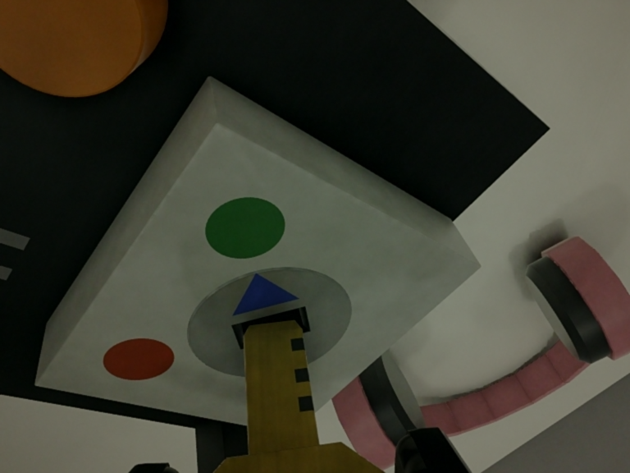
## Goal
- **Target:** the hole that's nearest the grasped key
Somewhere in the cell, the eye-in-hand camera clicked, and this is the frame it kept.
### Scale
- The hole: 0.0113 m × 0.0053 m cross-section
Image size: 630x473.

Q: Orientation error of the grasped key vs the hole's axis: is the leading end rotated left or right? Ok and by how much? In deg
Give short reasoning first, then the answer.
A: Leading end at [272, 325]
20 mm back along its center line: [282, 431]
If it were straight, that would be at [294, 429]
The difference has a component of 11.4 px left
At about 6.84 px/mm, that's 11.4 / 6.84 = 1.7 mm
Its back end leans asin(1.7 / 20) = 5° that way, so its leading end points right
=> Right, 5 degrees
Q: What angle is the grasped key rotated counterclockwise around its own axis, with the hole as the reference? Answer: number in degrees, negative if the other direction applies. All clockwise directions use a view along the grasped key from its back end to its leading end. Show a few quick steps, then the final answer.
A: Across its leading end, its midline runs from [246, 328] to [297, 322]
Matched to the hole, that would run from [247, 330] to [297, 320]
So it's rolled about 6° clockwise
=> -6
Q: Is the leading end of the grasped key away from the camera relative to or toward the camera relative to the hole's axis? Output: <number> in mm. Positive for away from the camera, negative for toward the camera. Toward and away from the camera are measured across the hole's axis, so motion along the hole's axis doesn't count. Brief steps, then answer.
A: Leading end at [272, 325], hole at [272, 328]
Gap along the axis ≈ 1.4 mm
Pushed straight in, it lands at [271, 319]
Its miss has a component of 9.1 px toward the camera
Scale that way ≈ 3.55 px/mm
Offset = 9.1 / 3.55 = 2.6 mm
=> -2.6
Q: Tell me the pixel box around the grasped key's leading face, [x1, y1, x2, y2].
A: [245, 316, 298, 334]
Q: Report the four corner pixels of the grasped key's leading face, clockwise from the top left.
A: [245, 323], [297, 316], [298, 327], [247, 334]
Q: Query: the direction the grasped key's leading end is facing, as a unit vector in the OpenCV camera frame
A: [-0.14, -0.65, 0.75]
